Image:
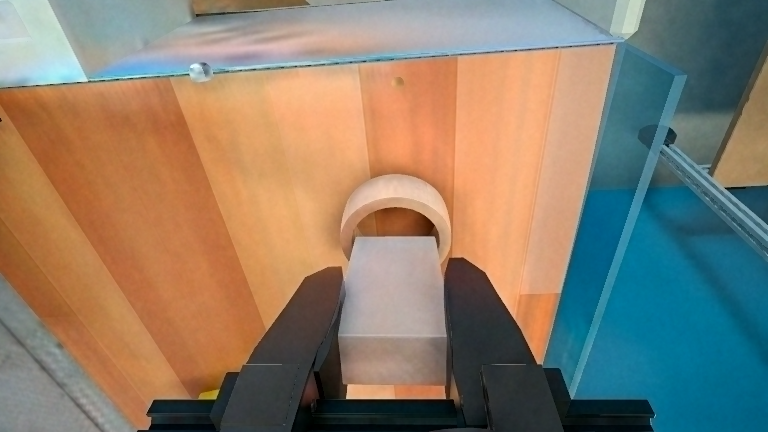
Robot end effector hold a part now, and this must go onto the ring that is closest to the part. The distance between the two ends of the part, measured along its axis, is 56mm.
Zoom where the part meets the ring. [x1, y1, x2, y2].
[260, 62, 630, 432]
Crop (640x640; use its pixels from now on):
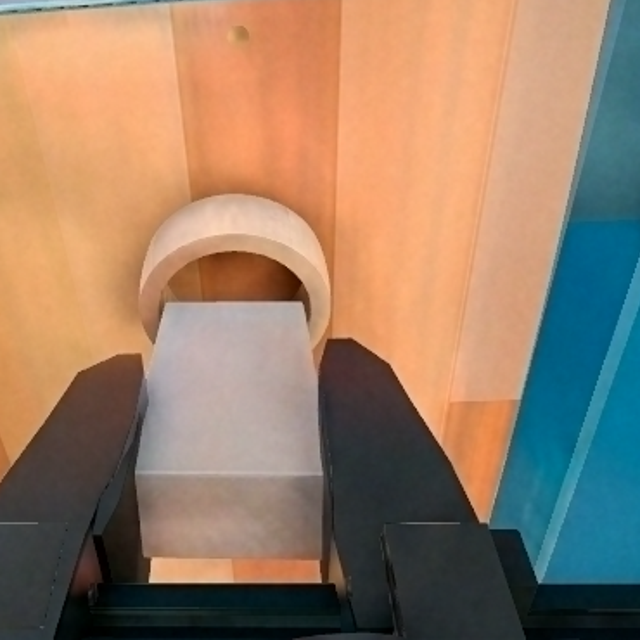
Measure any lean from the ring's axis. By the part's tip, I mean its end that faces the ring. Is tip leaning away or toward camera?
away
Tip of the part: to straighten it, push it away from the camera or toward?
Toward
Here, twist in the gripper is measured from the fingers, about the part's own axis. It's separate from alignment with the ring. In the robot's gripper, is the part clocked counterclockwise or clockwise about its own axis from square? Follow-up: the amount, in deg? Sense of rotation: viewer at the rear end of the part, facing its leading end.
Clockwise, 1°
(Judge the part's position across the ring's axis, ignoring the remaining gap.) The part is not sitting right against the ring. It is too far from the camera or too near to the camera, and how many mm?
Too far from the camera, by 10.6 mm.
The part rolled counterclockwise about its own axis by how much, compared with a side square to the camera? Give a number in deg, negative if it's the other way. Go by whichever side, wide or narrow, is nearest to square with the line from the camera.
2
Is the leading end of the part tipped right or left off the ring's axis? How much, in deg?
Right, 1°
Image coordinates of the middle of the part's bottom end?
(234, 364)
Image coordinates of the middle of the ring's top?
(234, 313)
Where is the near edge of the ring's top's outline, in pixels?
(234, 233)
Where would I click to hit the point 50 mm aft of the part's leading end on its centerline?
(229, 531)
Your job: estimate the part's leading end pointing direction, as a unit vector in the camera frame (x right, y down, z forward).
[0.04, -0.36, 0.93]
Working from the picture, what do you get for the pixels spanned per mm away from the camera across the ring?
3.7
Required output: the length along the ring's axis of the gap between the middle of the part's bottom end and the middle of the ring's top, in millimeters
4.3 mm
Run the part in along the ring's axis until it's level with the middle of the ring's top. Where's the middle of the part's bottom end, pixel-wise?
(234, 350)
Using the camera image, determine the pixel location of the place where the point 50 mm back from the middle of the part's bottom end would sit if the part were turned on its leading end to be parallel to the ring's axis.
(235, 592)
